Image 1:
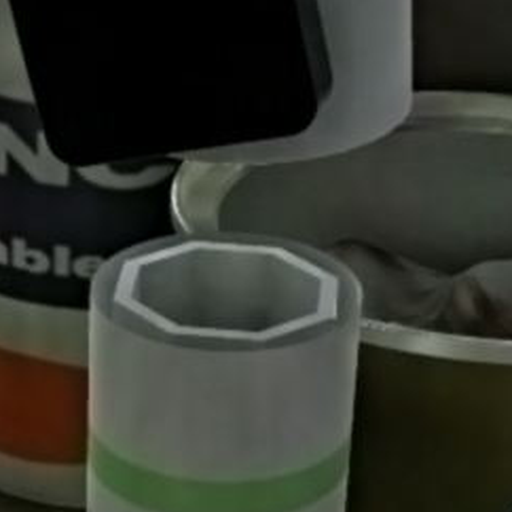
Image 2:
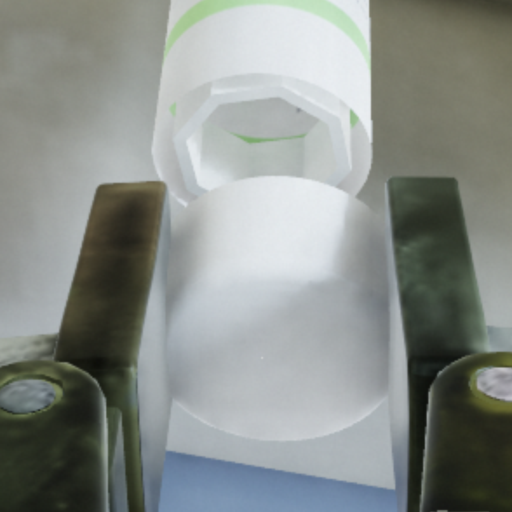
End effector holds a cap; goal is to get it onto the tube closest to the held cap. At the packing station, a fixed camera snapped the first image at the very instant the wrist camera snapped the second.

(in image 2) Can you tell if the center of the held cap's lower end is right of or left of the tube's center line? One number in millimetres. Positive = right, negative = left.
2

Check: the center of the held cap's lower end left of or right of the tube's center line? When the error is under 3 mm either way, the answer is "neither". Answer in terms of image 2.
neither

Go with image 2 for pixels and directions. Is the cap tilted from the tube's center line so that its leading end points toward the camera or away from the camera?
away

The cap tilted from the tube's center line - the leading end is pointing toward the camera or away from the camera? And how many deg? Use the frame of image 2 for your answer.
away, 4.9 deg

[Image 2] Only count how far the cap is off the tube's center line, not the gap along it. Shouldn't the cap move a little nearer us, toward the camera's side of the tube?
Yes

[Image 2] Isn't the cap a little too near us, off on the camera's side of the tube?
No

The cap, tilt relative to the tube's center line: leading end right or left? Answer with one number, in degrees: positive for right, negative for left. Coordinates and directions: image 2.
0.8

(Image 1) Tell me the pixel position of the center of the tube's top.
x=226, y=288

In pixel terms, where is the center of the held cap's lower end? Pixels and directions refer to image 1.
x=264, y=109

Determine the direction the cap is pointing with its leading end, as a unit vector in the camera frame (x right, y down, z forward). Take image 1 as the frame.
[0.06, 0.89, 0.46]

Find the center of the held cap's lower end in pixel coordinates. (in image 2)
x=279, y=267

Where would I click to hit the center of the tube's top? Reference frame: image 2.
x=261, y=155

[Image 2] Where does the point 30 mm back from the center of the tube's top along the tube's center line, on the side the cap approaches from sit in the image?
x=254, y=361

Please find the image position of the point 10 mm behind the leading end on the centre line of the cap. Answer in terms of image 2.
x=277, y=332

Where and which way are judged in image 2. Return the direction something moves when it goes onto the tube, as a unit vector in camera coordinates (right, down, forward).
[0.03, -0.60, 0.80]

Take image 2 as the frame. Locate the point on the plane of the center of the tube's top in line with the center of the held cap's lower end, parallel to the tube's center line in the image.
x=282, y=168

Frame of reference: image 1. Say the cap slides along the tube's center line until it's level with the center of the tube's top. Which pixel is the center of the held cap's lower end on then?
x=254, y=281

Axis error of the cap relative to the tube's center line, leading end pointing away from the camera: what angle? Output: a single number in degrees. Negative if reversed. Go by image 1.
-0.5
